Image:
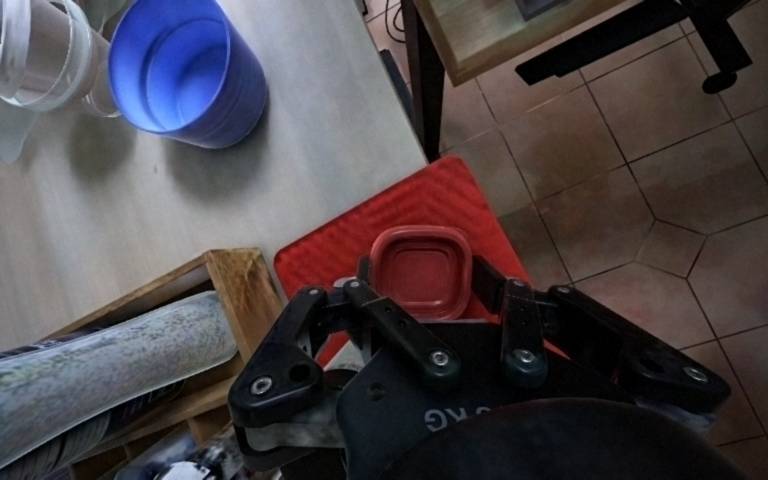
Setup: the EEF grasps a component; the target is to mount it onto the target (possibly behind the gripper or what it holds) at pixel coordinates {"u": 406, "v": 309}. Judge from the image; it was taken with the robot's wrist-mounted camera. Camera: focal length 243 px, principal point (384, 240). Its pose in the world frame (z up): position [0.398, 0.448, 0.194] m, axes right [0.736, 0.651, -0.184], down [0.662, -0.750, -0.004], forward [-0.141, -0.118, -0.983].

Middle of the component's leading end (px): (420, 272)
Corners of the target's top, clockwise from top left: (266, 253), (458, 147), (584, 379), (357, 459)
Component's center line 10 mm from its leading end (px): (423, 276)
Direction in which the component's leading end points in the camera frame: [-0.05, -0.15, 0.99]

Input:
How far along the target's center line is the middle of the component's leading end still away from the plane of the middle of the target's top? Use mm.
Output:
Can't tell exactly from this far: probably 2 to 23 mm. A closer look would help.
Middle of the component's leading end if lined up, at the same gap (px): (403, 317)
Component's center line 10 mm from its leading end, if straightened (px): (420, 274)
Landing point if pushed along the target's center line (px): (421, 269)

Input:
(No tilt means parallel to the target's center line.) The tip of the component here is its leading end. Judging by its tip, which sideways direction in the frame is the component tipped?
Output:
Left

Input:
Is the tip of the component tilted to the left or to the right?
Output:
The tip is tilted to the left.

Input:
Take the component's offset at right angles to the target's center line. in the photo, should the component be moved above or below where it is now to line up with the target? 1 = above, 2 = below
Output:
2

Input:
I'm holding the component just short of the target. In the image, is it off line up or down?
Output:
up

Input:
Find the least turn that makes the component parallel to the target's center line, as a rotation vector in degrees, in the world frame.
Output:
[2, -16, 0]

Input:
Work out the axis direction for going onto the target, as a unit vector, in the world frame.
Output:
[0.00, 0.00, -1.00]

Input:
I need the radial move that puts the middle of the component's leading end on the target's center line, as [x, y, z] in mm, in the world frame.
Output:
[12.0, -31.5, 0.0]

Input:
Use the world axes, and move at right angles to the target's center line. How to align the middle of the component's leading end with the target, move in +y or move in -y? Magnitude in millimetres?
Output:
31.5 mm -y

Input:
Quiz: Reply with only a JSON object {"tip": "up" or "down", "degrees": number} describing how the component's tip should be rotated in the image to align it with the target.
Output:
{"tip": "down", "degrees": 9}

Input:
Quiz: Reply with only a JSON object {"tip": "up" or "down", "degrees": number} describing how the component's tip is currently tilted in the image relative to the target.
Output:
{"tip": "up", "degrees": 9}

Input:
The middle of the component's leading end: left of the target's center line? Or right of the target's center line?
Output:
Right
